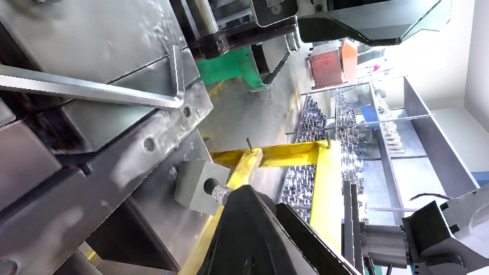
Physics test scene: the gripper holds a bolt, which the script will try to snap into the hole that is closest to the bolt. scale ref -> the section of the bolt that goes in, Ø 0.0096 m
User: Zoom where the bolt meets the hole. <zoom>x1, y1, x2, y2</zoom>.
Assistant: <zoom>150, 150, 250, 250</zoom>
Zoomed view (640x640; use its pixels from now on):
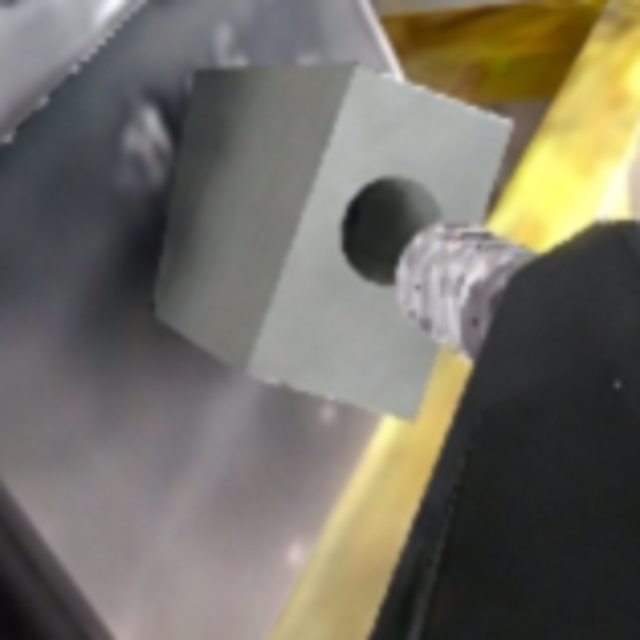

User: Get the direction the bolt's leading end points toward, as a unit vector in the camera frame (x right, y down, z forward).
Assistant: [-0.41, 0.04, 0.91]

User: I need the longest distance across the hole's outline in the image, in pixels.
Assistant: 112 px

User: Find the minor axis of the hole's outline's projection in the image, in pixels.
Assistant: 100 px

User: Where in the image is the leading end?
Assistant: (447,276)

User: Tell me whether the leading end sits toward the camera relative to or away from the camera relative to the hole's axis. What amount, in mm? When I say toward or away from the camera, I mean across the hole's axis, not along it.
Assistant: Toward, 3 mm

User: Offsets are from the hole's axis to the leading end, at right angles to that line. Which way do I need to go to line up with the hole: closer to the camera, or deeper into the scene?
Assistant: Deeper into the scene.

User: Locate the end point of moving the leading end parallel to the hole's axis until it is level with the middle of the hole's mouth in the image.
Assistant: (361,250)
